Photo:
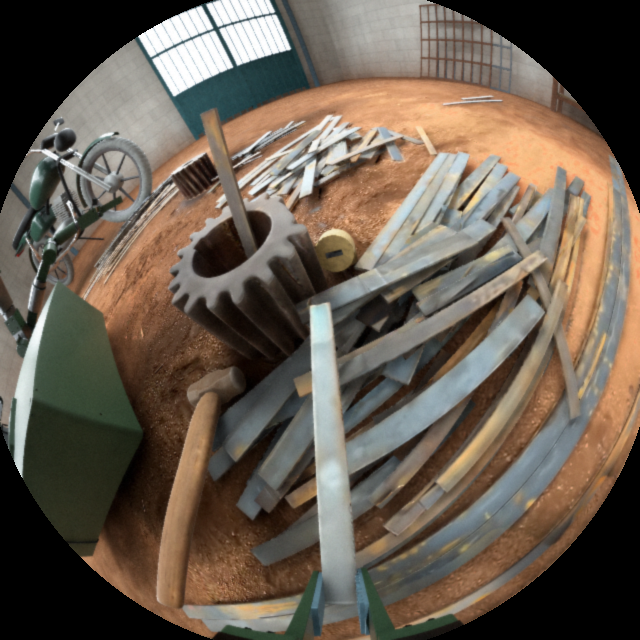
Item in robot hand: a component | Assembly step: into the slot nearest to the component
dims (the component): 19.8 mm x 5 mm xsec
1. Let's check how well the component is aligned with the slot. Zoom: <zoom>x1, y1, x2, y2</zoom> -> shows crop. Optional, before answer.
<zoom>260, 240, 410, 390</zoom>
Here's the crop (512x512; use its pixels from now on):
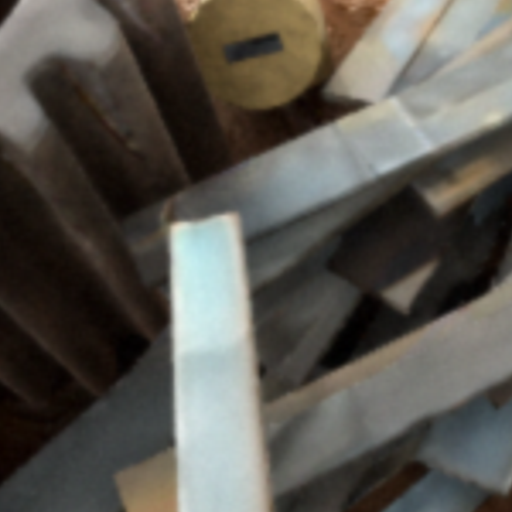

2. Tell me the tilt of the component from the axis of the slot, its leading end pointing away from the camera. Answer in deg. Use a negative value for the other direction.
-8.2

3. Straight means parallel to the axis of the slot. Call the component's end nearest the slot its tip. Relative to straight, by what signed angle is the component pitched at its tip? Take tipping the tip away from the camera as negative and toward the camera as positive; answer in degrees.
+8.2°

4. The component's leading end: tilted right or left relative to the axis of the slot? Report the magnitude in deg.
13.8 deg left

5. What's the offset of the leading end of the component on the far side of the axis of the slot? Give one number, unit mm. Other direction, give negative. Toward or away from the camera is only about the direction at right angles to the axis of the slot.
+5.7

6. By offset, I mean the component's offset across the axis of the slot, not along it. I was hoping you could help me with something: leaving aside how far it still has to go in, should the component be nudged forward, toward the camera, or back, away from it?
forward

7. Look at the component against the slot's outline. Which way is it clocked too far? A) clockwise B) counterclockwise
A
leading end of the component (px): [205, 225]
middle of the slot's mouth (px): [253, 48]
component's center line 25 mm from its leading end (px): [210, 292]
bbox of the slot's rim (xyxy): [224, 32, 282, 63]

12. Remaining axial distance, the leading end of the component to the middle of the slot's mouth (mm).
Hard to tell from this far: about 102 to 137 mm. A closer look would settle it.
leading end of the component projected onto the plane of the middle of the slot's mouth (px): [251, 60]
